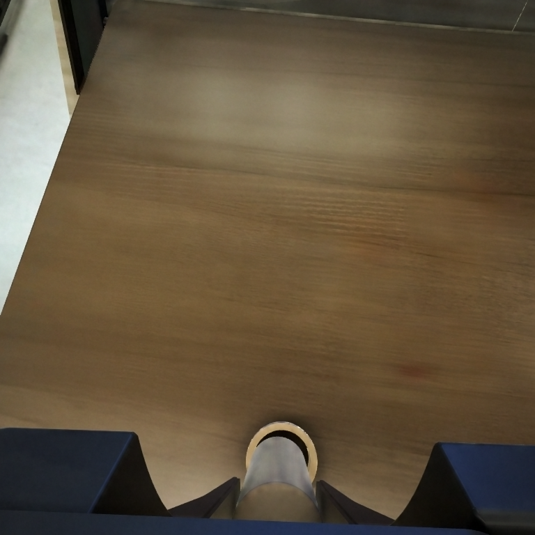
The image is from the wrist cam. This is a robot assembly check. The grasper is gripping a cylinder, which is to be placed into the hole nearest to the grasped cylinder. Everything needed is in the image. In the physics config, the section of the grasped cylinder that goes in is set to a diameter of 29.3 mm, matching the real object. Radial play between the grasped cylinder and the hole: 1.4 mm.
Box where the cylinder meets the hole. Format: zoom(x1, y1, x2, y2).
zoom(190, 390, 330, 530)
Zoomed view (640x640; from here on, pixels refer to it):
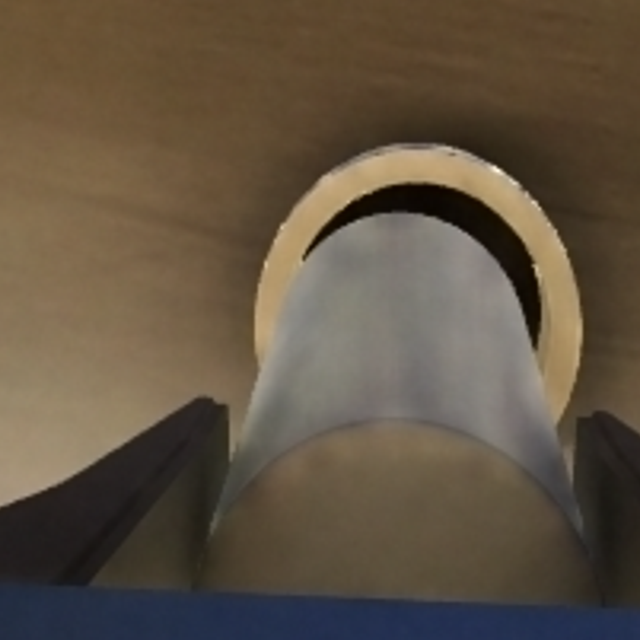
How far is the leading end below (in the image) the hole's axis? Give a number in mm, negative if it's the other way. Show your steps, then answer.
Leading end at (401, 346), hole at (417, 324)
Gap along the axis ≈ 14.7 mm
Pushed straight in, it lands at (401, 327)
Its miss has a component of 3.3 px down in the image
Scale that way ≈ 8.92 px/mm
Offset = 3.3 / 8.92 = 0.4 mm
So: +0.4
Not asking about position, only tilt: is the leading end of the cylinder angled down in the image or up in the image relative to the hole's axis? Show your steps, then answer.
Leading end at (401, 346)
50 mm back along its center line: (401, 483)
If it were straight, that would be at (401, 437)
The difference has a component of 46.8 px down in the image
At about 12.63 px/mm, that's 46.8 / 12.63 = 3.7 mm
Its back end leans asin(3.7 / 50) = 4° that way, so its leading end points up in the image
So: up
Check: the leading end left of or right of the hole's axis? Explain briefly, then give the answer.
Leading end at (401, 346), hole at (417, 324)
Gap along the axis ≈ 14.7 mm
Pushed straight in, it lands at (401, 327)
Its miss has a component of 16.7 px left
Scale that way ≈ 8.07 px/mm
Offset = 16.7 / 8.07 = 2.1 mm
So: left
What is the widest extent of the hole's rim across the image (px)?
290 px
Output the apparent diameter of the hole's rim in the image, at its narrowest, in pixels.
262 px
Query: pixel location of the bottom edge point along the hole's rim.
(419, 473)
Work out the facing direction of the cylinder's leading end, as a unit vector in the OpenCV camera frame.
[0.03, 0.25, 0.97]
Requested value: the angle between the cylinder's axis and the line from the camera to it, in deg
13°
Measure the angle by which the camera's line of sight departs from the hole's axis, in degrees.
8°
